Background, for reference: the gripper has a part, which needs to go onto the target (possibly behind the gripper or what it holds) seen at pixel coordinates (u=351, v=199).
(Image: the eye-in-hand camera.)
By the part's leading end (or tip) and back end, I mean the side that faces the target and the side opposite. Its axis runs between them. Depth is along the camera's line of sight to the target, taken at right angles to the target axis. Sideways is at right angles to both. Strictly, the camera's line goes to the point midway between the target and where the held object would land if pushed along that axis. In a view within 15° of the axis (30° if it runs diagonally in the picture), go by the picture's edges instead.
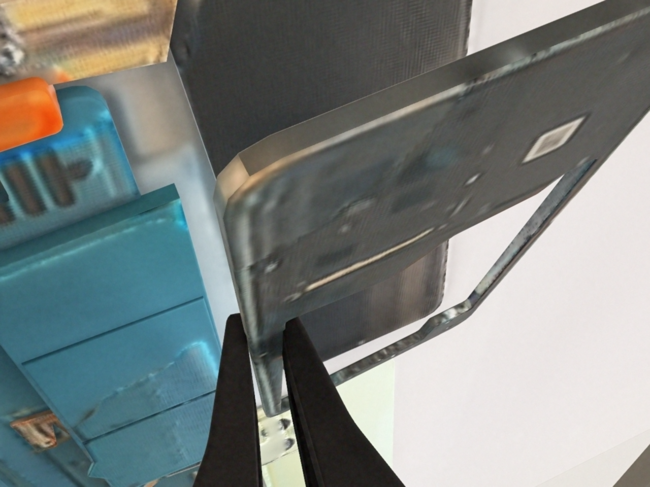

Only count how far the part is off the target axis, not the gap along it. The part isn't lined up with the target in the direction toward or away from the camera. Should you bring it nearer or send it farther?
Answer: Farther
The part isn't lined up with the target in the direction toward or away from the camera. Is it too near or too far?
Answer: Too near
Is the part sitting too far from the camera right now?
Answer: No
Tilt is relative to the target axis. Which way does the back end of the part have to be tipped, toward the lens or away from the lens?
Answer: Toward the lens
